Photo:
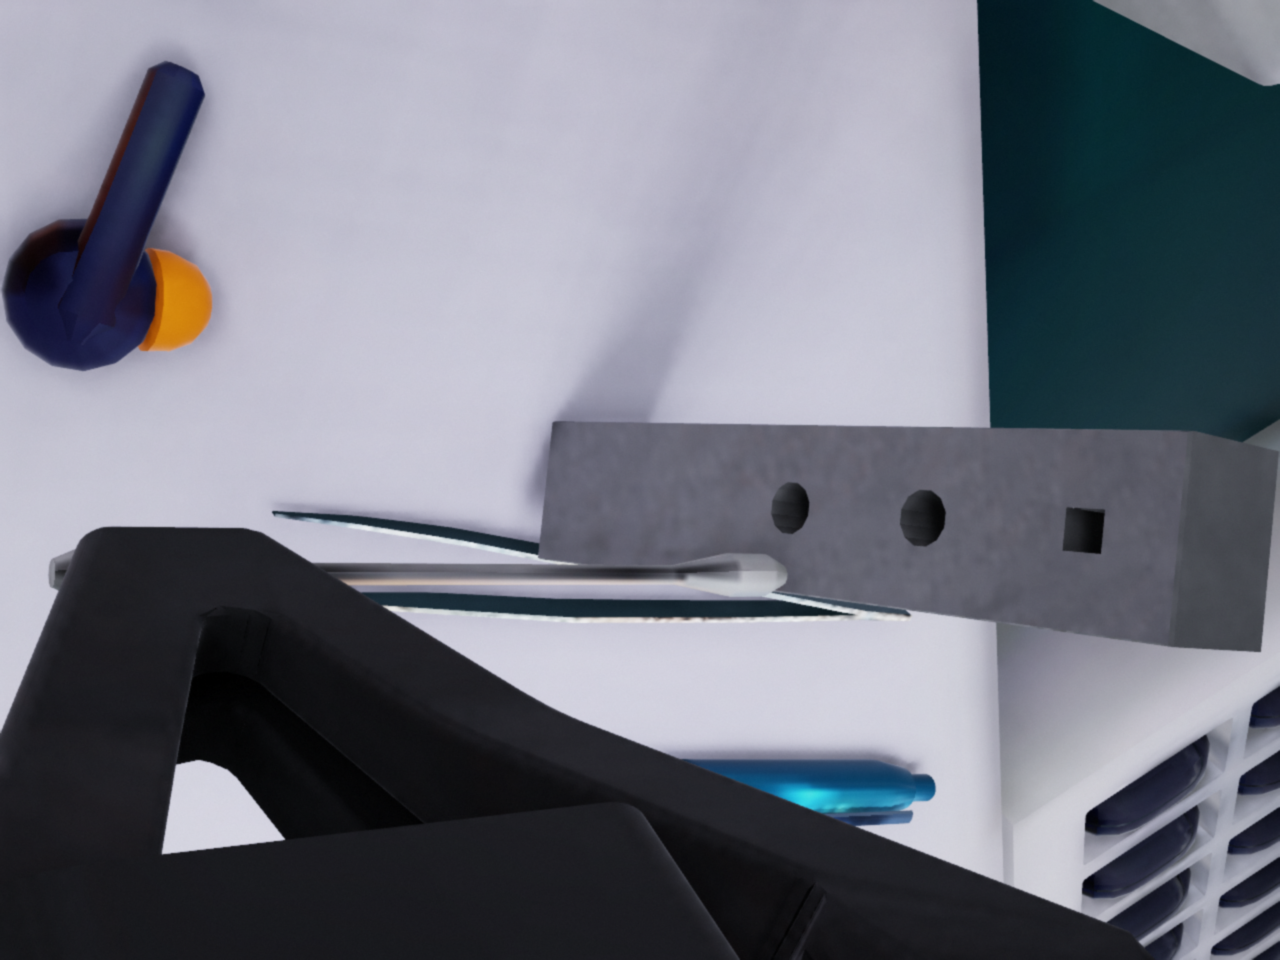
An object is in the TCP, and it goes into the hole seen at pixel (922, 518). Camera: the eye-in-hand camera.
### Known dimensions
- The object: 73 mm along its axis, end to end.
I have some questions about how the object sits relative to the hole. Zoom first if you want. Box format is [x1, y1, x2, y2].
[490, 340, 1060, 910]
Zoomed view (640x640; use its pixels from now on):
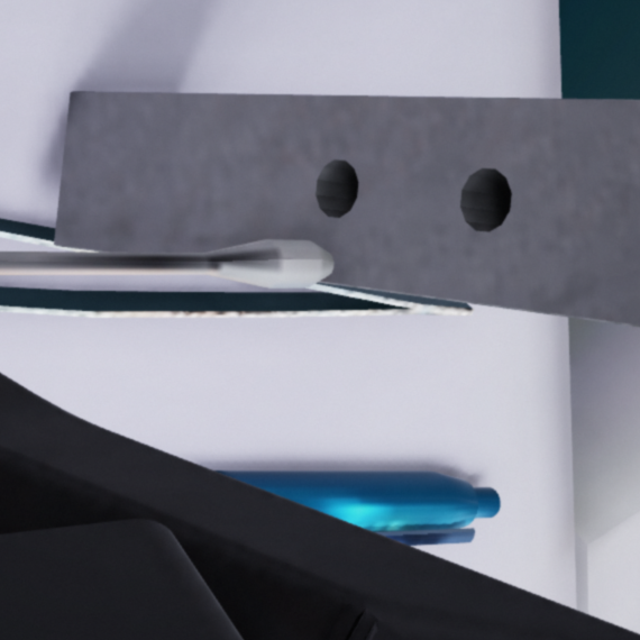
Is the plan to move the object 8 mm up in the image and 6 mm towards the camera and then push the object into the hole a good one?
No. Swing the object's rear end 4.0° up in the image and 5.3° towards the camera, pivoting on its leading end. Then make that move, and guide it straight in.
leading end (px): [326, 263]
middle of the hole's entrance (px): [485, 199]
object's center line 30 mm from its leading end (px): [49, 263]
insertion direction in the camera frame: [0.76, 0.10, 0.64]
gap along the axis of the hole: 15 mm
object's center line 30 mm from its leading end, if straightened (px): [70, 241]
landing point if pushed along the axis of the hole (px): [432, 273]
